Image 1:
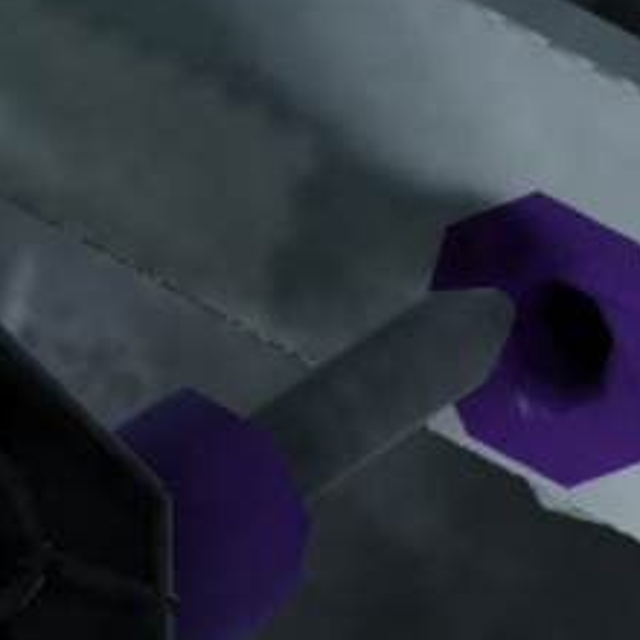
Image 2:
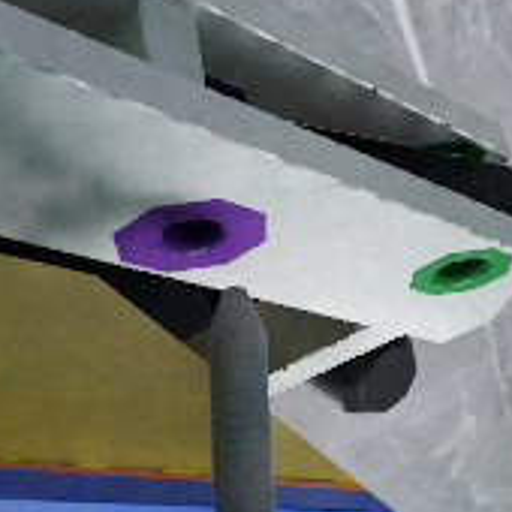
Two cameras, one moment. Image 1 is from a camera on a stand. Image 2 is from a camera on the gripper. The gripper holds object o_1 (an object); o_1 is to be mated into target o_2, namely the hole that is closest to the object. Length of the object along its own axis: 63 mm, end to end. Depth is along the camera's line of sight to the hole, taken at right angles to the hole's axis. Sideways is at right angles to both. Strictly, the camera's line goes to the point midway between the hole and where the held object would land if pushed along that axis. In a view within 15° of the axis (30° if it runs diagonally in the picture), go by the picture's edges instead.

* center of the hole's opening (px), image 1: (553, 340)
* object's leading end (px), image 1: (499, 307)
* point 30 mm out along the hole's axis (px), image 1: (281, 511)
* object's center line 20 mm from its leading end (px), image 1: (297, 444)
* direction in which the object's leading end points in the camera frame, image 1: [0.55, -0.38, 0.75]
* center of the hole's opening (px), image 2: (192, 237)
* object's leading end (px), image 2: (234, 288)
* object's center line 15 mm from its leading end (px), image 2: (241, 429)
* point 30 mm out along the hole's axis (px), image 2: (228, 504)
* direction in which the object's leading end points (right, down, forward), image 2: [-0.07, -0.91, 0.41]
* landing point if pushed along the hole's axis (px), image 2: (223, 217)
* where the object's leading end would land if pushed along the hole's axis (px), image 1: (574, 260)
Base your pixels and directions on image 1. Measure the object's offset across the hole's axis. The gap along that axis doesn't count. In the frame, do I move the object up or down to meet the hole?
down
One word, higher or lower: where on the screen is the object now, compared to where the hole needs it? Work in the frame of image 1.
higher
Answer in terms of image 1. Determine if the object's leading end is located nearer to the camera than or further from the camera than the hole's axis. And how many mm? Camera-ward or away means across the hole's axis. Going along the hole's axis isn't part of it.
4.3 mm nearer
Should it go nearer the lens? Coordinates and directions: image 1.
No
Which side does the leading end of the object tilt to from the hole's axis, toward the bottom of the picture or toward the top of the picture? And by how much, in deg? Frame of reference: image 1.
2° up
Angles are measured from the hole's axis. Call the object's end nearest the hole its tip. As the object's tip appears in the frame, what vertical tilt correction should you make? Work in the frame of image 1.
Tip tilted down
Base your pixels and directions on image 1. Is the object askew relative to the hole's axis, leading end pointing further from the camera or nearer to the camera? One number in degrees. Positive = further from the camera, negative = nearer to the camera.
-6
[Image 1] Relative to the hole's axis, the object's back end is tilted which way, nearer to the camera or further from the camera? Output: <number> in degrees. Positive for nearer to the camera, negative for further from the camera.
-6
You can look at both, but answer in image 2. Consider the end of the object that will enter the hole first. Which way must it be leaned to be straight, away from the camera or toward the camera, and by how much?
Away from the camera, 2°
